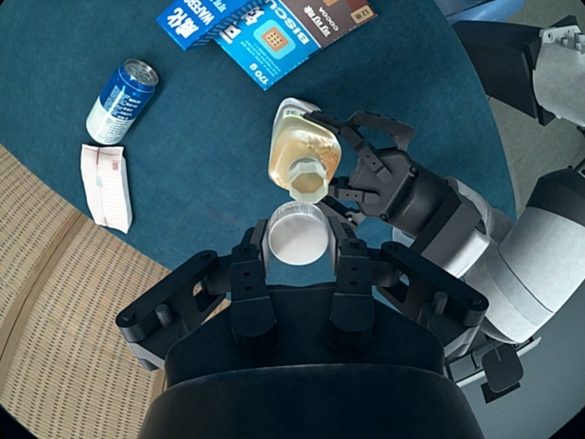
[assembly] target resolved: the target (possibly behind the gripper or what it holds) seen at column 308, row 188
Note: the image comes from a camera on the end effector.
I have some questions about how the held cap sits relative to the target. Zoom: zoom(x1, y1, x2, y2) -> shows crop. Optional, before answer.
zoom(230, 110, 380, 260)
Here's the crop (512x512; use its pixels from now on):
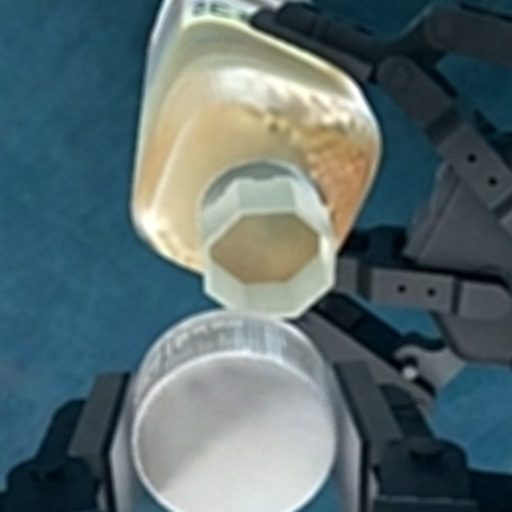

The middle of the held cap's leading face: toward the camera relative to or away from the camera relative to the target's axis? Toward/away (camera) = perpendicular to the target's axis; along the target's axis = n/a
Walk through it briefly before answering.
Leading end at [233, 399], target at [268, 265]
Gap along the axis ≈ 38.0 mm
Pushed straight on, it lands at [225, 286]
Its miss has a component of 16.5 px away from the camera
Scale that way ≈ 3.78 px/mm
Offset = 16.5 / 3.78 = 4.4 mm
So: away

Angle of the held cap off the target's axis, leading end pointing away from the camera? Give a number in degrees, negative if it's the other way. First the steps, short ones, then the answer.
Leading end at [233, 399]
10 mm back along its center line: [234, 425]
If it were straight, that would be at [235, 436]
The difference has a component of 9.8 px toward the camera
At about 4.08 px/mm, that's 9.8 / 4.08 = 2.4 mm
Its back end leans asin(2.4 / 10) = 14° that way, so its leading end points away from the camera
So: 14

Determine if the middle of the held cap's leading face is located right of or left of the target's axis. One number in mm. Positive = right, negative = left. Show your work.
Leading end at [233, 399], target at [268, 265]
Gap along the axis ≈ 38.0 mm
Pushed straight on, it lands at [225, 286]
Its miss has a component of 45.0 px left
Scale that way ≈ 4.52 px/mm
Offset = 45.0 / 4.52 = 10.0 mm
So: -10.0

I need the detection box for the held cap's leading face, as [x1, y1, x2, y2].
[135, 308, 329, 481]

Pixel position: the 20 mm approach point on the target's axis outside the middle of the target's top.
[276, 319]

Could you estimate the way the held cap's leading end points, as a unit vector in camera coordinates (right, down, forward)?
[0.00, -0.43, 0.90]
